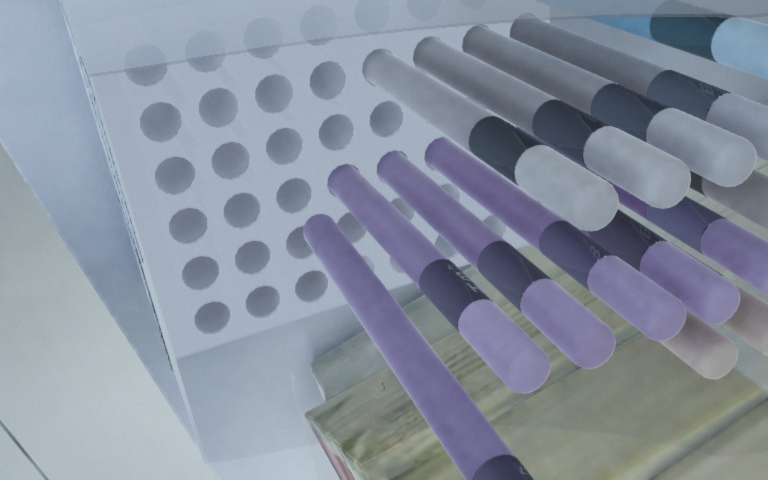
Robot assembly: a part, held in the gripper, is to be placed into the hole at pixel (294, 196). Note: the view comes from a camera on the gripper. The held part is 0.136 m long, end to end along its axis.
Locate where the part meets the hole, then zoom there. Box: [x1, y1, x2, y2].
[240, 140, 370, 270]
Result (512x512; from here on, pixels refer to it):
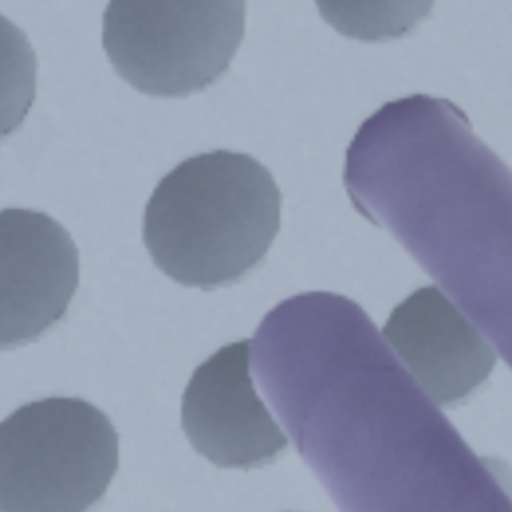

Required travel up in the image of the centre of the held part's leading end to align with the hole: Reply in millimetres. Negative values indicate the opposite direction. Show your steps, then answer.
Leading end at (306, 344), hole at (215, 221)
Gap along the axis ≈ 8.7 mm
Pushed straight in, it lands at (265, 292)
Its miss has a component of 78.9 px down in the image
Scale that way ≈ 14.11 px/mm
Offset = 78.9 / 14.11 = 5.6 mm
Answer: +5.6

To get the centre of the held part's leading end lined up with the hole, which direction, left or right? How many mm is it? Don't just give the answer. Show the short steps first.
Leading end at (306, 344), hole at (215, 221)
Gap along the axis ≈ 8.7 mm
Pushed straight in, it lands at (265, 292)
Its miss has a component of 47.4 px right
Scale that way ≈ 14.92 px/mm
Offset = 47.4 / 14.92 = 3.2 mm
Answer: left, 3.2 mm

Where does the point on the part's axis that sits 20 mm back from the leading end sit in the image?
(403, 480)

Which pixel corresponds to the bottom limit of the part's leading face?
(308, 405)

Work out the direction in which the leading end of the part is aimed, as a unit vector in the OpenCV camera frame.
[-0.35, -0.41, 0.84]

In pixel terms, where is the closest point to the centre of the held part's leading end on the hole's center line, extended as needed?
(255, 271)
